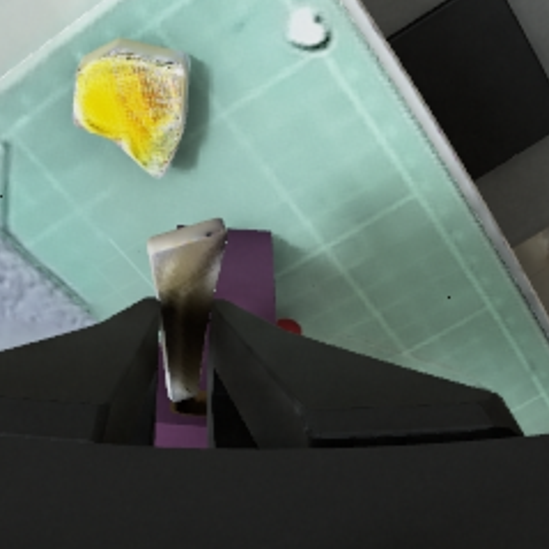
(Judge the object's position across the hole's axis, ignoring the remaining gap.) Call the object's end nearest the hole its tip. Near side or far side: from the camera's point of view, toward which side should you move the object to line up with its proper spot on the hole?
Far side
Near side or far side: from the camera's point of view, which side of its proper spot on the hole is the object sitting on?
Near side
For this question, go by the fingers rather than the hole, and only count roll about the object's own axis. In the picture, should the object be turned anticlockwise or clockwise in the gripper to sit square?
clockwise
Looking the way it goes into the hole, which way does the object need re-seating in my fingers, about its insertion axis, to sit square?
Clockwise
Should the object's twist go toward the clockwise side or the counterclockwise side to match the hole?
clockwise
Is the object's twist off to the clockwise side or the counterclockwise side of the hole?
counterclockwise
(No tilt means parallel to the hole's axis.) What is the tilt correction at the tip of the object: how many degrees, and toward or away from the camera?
7° toward the camera
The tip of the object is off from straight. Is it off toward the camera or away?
away
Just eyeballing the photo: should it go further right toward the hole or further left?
It should go further right.
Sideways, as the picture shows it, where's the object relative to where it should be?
Too far left
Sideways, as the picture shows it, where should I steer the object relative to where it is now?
Further right
